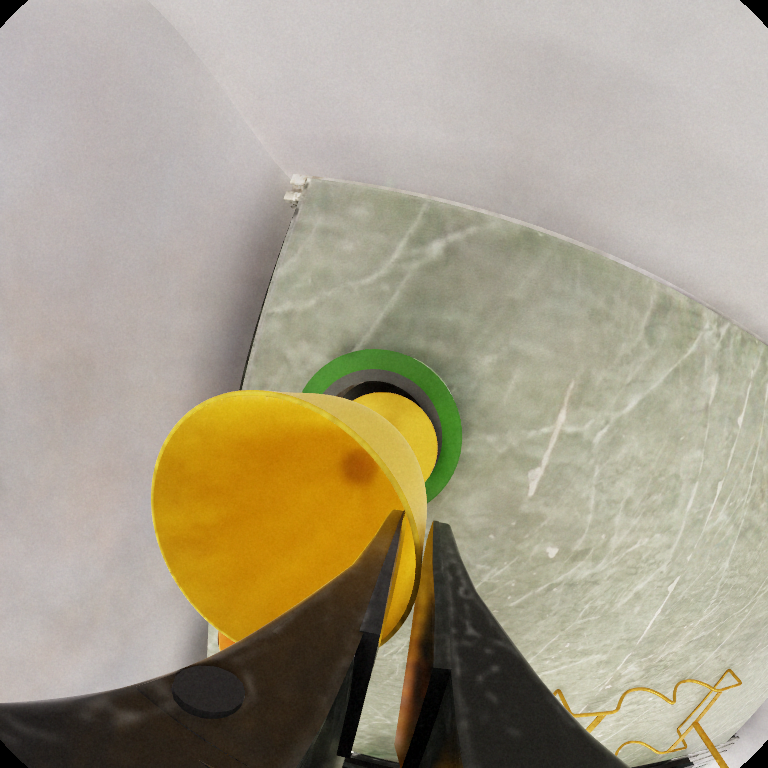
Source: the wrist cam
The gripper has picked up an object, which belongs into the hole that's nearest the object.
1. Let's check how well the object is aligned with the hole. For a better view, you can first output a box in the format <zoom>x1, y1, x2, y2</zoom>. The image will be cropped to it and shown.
<zoom>210, 260, 540, 590</zoom>
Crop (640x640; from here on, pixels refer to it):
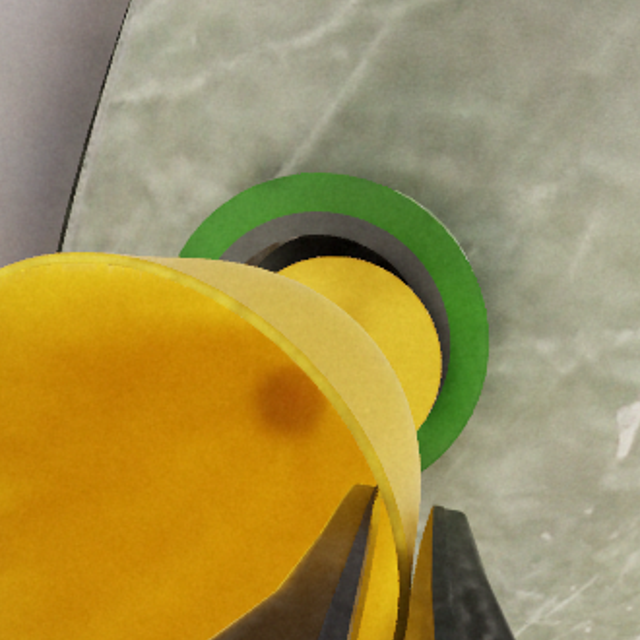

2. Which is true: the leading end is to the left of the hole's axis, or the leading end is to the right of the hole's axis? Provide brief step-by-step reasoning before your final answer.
Leading end at (334, 362), hole at (317, 344)
Gap along the axis ≈ 2.7 mm
Pushed straight in, it lands at (335, 361)
Its miss has a component of 18.4 px to the right
Scale that way ≈ 2.74 px/mm
Offset = 18.4 / 2.74 = 6.7 mm
So: Right

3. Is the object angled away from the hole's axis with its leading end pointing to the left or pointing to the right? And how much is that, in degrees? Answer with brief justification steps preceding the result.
Leading end at (334, 362)
50 mm back along its center line: (300, 391)
If it were straight, that would be at (307, 400)
The difference has a component of 7.0 px to the left
At about 3.42 px/mm, that's 7.0 / 3.42 = 2.0 mm
Its rear end leans asin(2.0 / 50) = 2° that way, so its leading end points to the right
So: 2° right

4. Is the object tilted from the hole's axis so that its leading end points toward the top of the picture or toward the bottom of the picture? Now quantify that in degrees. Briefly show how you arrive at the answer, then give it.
Leading end at (334, 362)
50 mm back along its center line: (300, 391)
If it were straight, that would be at (307, 400)
The difference has a component of 8.2 px toward the top of the picture
At about 3.33 px/mm, that's 8.2 / 3.33 = 2.5 mm
Its rear end leans asin(2.5 / 50) = 3° that way, so its leading end points toward the bottom of the picture
So: 3° down

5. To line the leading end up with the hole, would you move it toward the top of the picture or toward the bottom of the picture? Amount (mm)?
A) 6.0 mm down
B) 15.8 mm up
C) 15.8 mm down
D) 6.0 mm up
D
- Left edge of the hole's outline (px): (213, 340)
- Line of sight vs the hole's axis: 15°
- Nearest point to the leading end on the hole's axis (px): (315, 345)
